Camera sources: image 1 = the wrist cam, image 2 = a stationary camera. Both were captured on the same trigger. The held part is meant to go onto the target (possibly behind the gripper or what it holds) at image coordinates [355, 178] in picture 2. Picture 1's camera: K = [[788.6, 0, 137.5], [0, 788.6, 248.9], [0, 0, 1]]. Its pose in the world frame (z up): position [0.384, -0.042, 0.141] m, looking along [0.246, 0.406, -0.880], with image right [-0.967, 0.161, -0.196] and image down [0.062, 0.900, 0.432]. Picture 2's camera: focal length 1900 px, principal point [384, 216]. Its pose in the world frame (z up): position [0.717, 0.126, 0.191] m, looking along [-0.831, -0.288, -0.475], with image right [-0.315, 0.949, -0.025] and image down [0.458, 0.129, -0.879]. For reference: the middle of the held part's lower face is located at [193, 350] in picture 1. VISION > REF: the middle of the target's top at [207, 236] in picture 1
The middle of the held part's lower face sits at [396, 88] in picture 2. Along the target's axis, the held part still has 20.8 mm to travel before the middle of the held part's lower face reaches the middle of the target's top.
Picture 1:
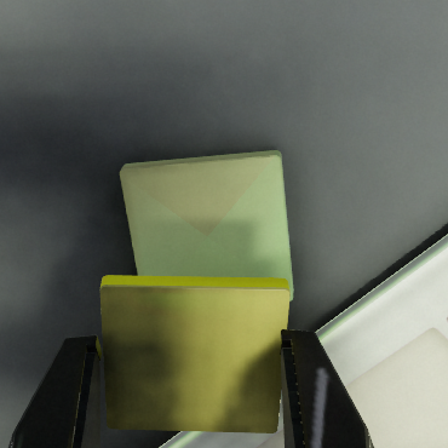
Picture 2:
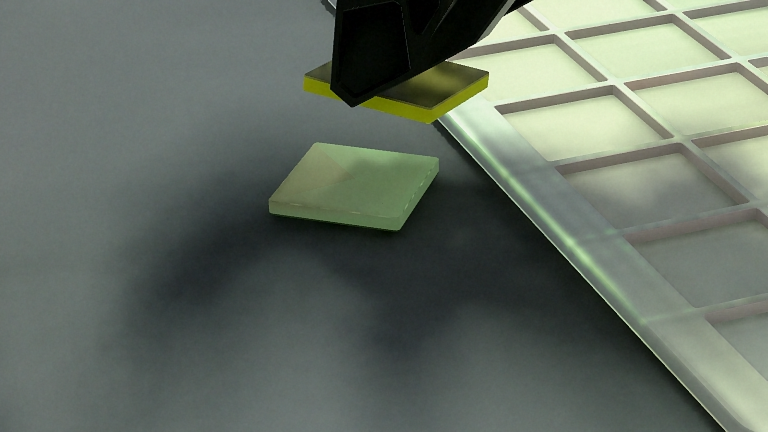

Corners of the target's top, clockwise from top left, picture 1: [117, 169], [280, 154], [294, 302], [142, 309]
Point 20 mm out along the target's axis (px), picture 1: [191, 293]
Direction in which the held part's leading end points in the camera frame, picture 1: [0.06, -0.50, 0.87]
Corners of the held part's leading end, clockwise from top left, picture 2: [301, 90], [366, 56], [489, 87], [429, 124]
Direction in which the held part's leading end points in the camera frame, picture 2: [-0.10, 0.92, 0.39]
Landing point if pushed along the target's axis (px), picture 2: [398, 186]
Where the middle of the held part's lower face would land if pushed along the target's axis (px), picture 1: [209, 285]
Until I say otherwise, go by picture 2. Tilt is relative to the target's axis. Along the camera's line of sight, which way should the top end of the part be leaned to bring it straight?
Toward the camera
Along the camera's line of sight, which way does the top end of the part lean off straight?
Away from the camera
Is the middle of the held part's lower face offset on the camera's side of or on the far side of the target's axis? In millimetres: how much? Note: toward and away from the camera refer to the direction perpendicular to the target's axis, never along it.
Camera's side, 3.9 mm
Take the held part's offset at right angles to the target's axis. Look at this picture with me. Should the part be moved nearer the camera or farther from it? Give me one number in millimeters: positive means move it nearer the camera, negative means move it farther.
-3.9 mm
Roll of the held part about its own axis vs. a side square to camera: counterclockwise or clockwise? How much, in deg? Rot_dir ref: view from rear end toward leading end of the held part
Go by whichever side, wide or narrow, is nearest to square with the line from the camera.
Clockwise, 24.7°
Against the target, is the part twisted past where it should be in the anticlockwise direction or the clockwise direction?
clockwise
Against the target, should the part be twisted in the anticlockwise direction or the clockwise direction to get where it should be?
anticlockwise
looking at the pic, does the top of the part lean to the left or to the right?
right
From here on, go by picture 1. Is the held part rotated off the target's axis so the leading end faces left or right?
Left
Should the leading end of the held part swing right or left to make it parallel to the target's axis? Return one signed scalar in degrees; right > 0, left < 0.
8.4
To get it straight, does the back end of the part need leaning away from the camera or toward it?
Toward the camera
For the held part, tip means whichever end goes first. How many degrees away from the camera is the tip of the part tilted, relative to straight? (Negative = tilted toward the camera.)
-2.2°
